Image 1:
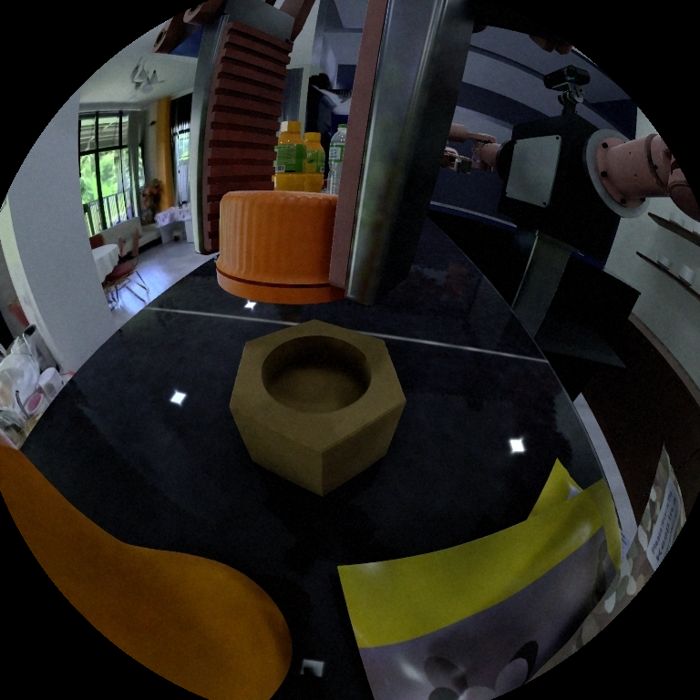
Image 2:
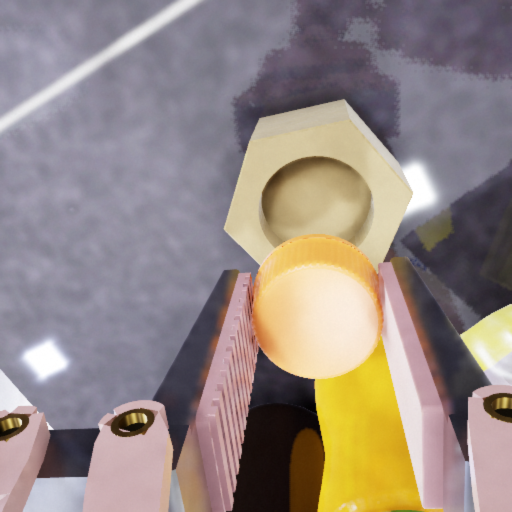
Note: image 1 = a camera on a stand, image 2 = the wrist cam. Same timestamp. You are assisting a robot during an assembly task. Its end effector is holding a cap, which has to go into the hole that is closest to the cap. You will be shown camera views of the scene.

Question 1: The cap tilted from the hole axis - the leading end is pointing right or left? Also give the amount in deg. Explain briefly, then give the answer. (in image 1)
Leading end at (291, 273)
10 mm back along its center line: (294, 227)
If it were straight, that would be at (291, 228)
The difference has a component of 3.2 px right
At about 4.92 px/mm, that's 3.2 / 4.92 = 0.7 mm
Its rear end leans asin(0.7 / 10) = 4° that way, so its leading end points left
So: 4° left
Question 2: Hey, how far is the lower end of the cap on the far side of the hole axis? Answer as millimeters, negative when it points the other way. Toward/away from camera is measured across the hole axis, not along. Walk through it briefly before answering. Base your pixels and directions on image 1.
Image 1: leading end at (291, 273), hole at (316, 368)
Image 2: leading end at (316, 293), hole at (315, 212)
Let g be the gap along the axis, d the offset away from image 1's camera, and s the offset to the right in image 1
s ≈ -6.0 mm
In image 1 it looks 20.4 mm out along the axis: 0.73 g + 0.68 d + 0.03 s = 20.4
In image 2 it looks 20.7 mm out along the axis: 0.35 g - 0.7 d - 0.62 s = 20.7
Solving: g = 34.6 mm, d = -6.9 mm
So: -6.9
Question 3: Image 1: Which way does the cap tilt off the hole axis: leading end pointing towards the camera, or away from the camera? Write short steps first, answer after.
Leading end at (291, 273)
10 mm back along its center line: (294, 227)
If it were straight, that would be at (291, 228)
The difference has a component of 0.7 px away from the camera
At about 1.04 px/mm, that's 0.7 / 1.04 = 0.7 mm
Its rear end leans asin(0.7 / 10) = 4° that way, so its leading end points towards the camera
So: towards
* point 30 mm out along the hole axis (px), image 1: (317, 279)
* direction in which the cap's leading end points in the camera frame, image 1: [-0.14, 0.82, 0.56]
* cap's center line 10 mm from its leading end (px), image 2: (316, 310)
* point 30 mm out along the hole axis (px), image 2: (316, 254)
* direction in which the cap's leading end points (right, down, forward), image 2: [0.10, -0.34, 0.94]
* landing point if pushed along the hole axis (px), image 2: (315, 239)
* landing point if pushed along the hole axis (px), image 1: (297, 384)
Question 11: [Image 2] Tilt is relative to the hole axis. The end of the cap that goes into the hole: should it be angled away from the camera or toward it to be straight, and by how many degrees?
Toward the camera, 5°
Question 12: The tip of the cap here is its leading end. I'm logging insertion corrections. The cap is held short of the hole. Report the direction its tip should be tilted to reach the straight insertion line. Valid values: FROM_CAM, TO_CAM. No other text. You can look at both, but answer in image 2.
TO_CAM
